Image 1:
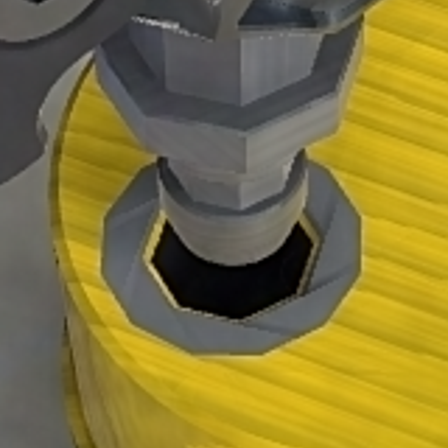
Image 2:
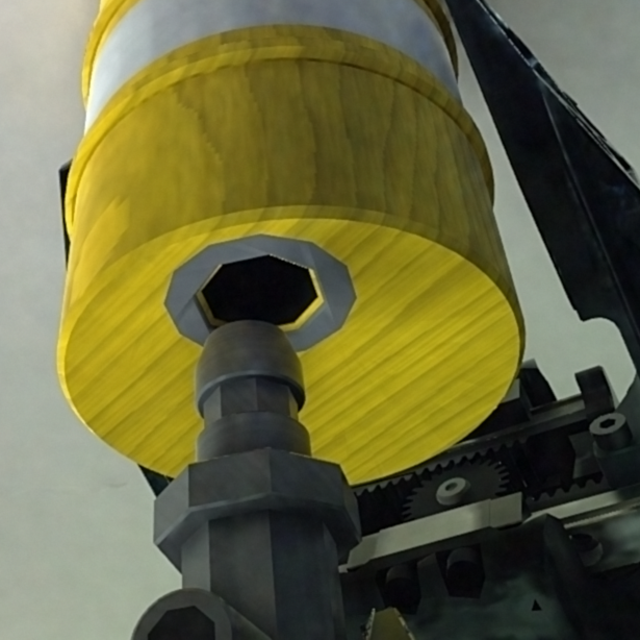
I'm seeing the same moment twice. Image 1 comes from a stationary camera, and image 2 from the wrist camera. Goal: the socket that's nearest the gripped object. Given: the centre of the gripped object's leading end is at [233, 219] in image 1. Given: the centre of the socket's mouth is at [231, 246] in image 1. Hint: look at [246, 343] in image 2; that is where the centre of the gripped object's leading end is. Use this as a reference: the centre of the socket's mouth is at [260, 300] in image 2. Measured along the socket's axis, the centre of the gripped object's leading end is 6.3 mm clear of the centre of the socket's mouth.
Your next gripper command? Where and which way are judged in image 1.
Shift the gripped object 1.8 mm to the far side. Then guide it straight in.
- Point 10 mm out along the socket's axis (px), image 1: [225, 175]
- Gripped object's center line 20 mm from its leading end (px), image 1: [230, 62]
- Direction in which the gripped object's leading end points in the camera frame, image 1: [0.01, 0.51, 0.86]
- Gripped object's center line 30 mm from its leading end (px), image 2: [263, 605]
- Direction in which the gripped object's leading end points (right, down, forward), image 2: [-0.06, -0.75, 0.66]
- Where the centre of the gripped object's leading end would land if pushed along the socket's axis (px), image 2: [244, 301]
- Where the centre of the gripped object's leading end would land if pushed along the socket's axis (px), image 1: [237, 263]
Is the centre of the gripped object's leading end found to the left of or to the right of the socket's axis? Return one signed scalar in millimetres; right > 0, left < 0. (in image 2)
-1.8
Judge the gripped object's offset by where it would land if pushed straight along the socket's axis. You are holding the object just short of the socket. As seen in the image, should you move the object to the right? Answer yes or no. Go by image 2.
Yes
